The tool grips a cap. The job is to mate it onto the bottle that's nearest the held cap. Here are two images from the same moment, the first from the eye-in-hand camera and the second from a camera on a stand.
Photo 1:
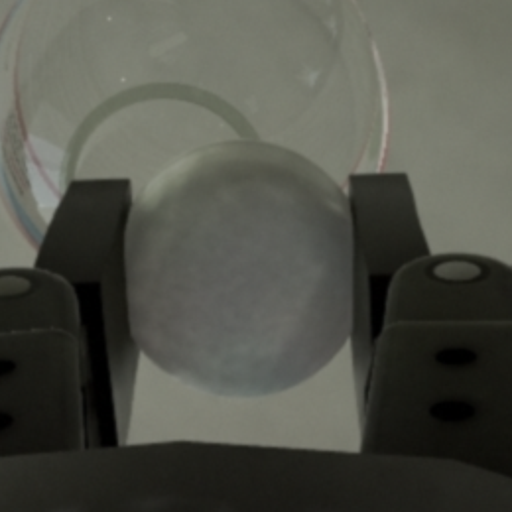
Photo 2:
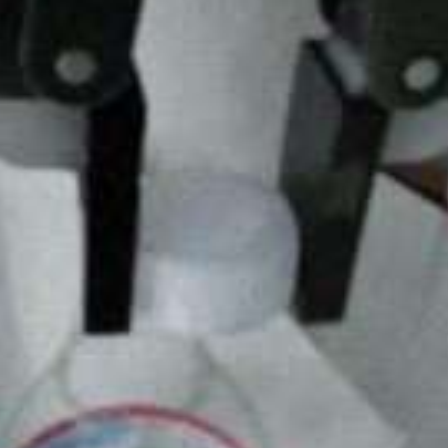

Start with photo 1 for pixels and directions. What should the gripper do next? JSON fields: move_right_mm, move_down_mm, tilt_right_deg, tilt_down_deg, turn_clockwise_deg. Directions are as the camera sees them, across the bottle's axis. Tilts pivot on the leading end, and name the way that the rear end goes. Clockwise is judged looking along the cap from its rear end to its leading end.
{"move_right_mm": -10.3, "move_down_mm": -2.9, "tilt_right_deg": 0, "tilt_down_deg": -1, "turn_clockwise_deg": 0}
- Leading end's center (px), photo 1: (242, 256)
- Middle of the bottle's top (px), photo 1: (160, 208)
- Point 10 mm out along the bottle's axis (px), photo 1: (154, 228)
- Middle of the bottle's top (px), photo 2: (137, 318)
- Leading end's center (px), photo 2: (205, 272)
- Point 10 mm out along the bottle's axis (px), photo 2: (139, 271)
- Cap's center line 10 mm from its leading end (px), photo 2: (210, 221)
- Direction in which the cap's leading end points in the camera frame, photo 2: [-0.07, 0.88, 0.48]
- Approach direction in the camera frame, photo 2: [-0.07, 0.88, 0.46]
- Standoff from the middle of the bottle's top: 11.8 mm
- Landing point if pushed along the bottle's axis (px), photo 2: (200, 328)
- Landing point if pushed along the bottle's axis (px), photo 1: (244, 231)
